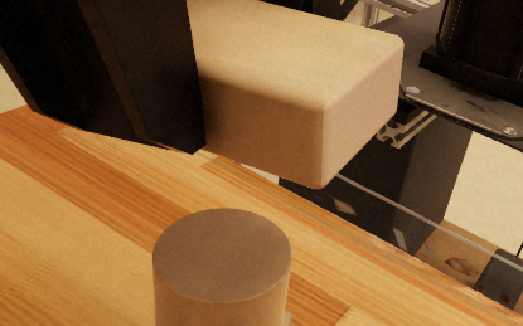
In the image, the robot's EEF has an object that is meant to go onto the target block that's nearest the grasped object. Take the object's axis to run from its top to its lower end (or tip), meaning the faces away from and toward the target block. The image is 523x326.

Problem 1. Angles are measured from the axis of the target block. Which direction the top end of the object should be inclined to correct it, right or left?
It should be inclined to the right.

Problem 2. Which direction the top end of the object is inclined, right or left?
It is inclined to the left.

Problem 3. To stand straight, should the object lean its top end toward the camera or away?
toward

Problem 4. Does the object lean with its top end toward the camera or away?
away

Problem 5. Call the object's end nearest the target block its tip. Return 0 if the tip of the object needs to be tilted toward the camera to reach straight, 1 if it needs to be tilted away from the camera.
1

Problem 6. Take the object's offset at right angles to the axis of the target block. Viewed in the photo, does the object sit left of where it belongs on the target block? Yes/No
Yes

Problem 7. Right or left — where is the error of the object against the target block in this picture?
Left
